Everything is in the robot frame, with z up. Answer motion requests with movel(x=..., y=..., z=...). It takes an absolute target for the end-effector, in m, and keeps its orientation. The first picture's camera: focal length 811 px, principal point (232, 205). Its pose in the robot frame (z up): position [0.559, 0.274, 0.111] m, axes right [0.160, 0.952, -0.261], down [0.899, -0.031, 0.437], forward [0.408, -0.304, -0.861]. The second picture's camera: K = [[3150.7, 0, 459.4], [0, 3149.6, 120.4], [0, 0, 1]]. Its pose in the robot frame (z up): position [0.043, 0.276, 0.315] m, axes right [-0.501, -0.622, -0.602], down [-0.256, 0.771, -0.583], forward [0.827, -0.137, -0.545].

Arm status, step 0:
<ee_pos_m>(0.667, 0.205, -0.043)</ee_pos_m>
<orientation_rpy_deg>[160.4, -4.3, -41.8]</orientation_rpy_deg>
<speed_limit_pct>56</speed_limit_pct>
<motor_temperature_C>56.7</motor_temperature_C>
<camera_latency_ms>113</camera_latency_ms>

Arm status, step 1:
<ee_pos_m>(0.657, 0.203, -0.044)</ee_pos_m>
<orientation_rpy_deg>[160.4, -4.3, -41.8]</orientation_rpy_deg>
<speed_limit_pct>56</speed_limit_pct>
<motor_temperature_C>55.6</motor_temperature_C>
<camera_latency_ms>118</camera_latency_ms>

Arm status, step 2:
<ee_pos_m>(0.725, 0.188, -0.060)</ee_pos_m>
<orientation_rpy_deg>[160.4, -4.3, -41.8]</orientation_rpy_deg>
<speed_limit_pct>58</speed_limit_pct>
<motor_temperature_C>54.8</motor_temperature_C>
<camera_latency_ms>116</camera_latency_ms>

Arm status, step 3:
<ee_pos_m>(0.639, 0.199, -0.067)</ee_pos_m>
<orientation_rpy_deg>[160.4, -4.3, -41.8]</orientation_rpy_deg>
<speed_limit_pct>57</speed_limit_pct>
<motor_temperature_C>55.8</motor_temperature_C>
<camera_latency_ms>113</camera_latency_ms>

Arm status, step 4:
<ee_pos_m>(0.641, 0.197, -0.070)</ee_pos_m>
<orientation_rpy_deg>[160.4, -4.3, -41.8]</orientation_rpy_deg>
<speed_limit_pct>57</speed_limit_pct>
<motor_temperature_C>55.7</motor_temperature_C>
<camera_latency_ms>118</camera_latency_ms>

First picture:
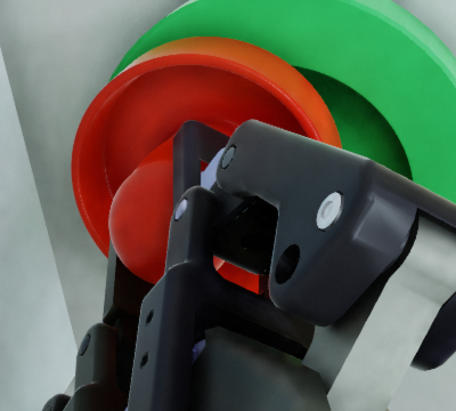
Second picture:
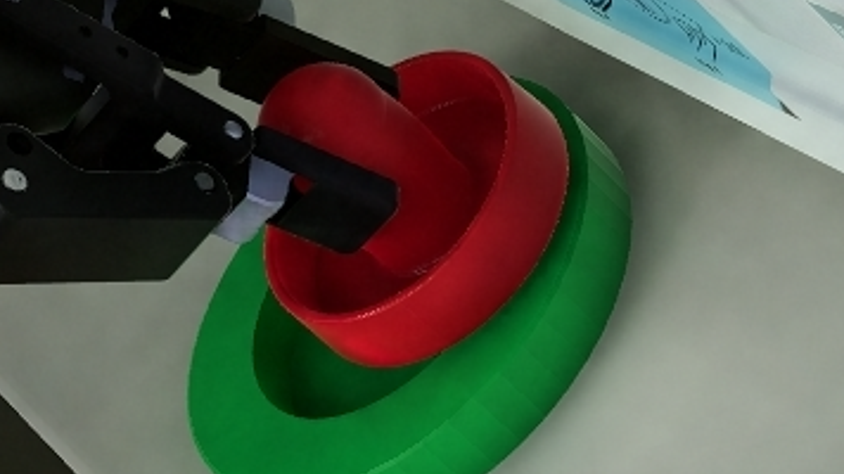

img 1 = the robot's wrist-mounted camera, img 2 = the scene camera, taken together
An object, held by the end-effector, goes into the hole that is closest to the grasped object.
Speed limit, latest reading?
57%
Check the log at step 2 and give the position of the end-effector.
(0.725, 0.188, -0.060)
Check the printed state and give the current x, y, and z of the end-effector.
(0.641, 0.197, -0.070)
